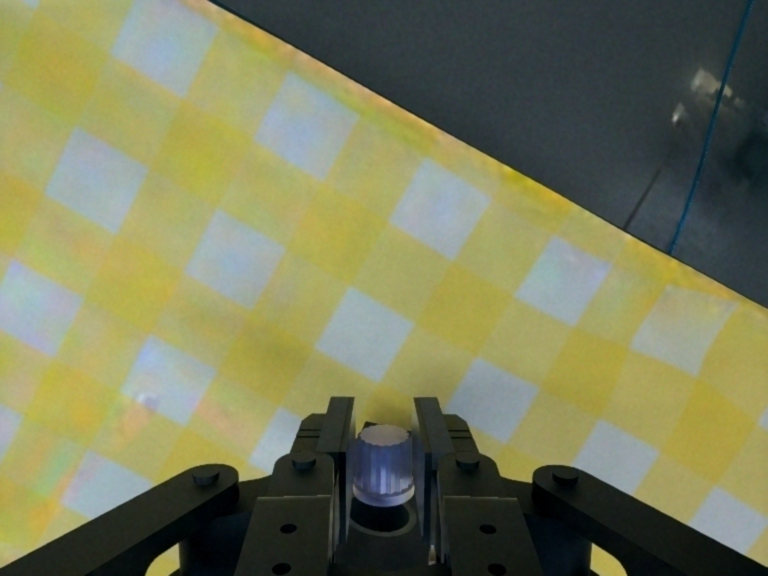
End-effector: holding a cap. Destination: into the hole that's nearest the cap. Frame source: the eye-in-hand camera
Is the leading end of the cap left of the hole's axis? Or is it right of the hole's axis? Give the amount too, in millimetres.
0 mm
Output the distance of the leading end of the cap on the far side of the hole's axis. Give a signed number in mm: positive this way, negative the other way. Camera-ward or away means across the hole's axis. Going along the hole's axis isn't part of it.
+1
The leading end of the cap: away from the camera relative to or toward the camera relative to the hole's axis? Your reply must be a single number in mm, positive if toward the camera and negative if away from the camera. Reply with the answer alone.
-1
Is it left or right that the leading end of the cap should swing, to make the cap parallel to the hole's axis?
left
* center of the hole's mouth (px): [378, 511]
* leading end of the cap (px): [383, 489]
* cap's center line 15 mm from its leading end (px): [384, 439]
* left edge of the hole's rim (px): [346, 505]
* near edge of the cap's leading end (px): [380, 506]
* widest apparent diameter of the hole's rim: 64 px
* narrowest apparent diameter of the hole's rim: 37 px
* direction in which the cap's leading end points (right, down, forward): [-0.01, 0.98, 0.18]
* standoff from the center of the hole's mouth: 7 mm
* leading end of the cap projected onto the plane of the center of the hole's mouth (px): [379, 511]
